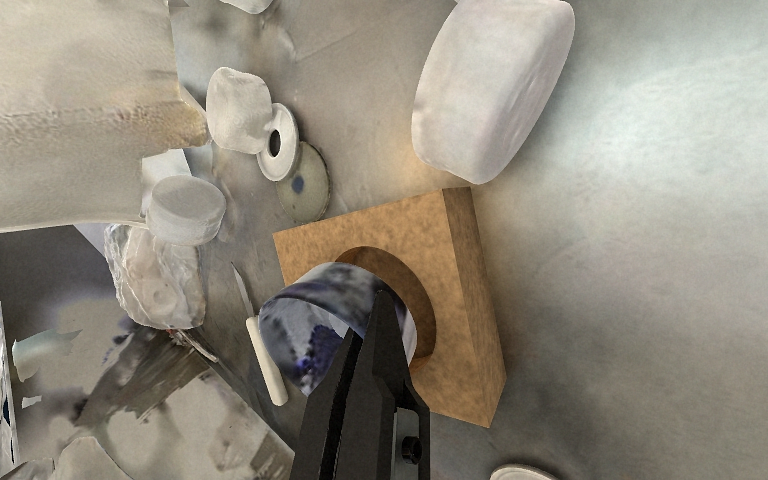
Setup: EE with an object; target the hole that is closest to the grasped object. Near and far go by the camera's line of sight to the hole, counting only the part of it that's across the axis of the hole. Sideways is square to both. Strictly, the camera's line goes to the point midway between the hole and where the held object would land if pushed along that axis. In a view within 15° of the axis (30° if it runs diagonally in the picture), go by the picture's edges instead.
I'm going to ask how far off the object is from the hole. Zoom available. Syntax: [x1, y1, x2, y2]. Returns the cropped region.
[290, 160, 530, 400]
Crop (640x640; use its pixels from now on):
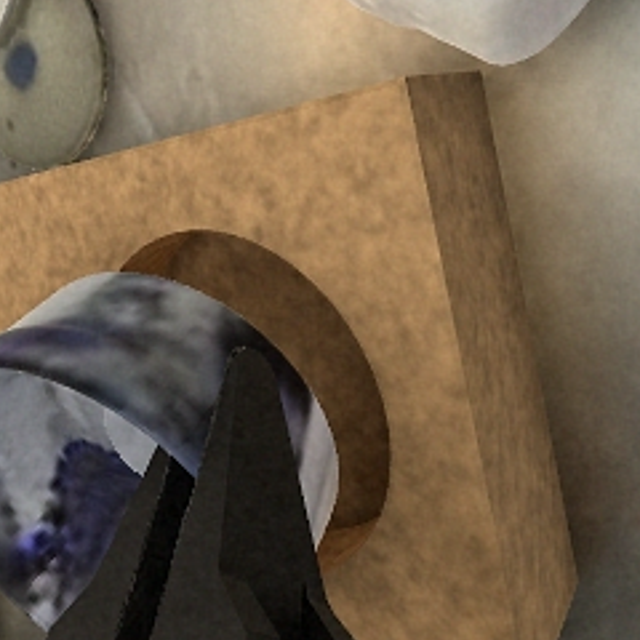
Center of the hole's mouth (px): (222, 407)
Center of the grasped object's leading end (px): (180, 414)
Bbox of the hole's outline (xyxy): [96, 230, 391, 578]
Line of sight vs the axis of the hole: 46°
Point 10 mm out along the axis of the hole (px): (186, 430)
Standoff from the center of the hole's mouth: 0.0092 m
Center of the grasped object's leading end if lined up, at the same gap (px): (189, 428)
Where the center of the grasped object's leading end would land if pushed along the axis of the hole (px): (213, 393)
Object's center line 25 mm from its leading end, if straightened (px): (66, 485)
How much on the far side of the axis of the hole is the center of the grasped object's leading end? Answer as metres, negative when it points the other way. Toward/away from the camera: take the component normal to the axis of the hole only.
0.0003
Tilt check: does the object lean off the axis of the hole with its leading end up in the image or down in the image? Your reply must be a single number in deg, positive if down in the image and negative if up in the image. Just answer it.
-16
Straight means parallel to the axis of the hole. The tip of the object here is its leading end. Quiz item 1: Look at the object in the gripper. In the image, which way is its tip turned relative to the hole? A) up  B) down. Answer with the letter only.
A
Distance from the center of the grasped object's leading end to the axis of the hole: 0.0030 m
